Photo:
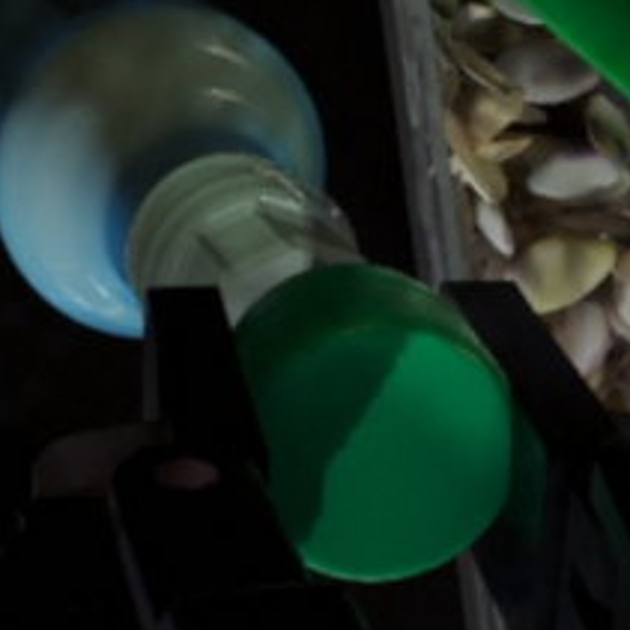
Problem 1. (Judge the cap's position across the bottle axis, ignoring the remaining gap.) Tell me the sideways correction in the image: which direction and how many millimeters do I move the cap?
Left, 1.2 mm

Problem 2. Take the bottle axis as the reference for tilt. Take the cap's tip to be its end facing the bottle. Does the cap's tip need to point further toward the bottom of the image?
No

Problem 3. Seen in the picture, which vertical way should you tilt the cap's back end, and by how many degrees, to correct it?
Down, 2°

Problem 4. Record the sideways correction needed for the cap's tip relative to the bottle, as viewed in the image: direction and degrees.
Left, 7°

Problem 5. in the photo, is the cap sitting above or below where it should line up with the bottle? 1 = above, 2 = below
2
